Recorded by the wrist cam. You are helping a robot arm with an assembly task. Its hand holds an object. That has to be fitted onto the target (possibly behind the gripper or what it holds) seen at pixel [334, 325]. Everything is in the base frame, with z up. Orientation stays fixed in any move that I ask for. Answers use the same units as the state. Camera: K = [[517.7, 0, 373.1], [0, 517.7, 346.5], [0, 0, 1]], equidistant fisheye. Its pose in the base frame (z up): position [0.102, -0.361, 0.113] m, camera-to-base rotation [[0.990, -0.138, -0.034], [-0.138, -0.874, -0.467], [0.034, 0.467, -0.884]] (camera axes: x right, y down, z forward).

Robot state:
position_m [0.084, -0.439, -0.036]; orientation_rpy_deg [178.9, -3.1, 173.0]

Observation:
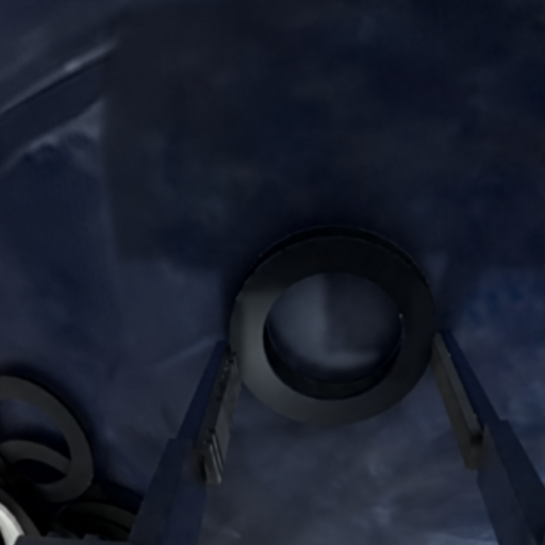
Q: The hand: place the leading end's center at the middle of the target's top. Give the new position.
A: [0.085, -0.437, -0.040]

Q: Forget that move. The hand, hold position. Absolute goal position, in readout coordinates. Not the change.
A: [0.084, -0.439, -0.036]
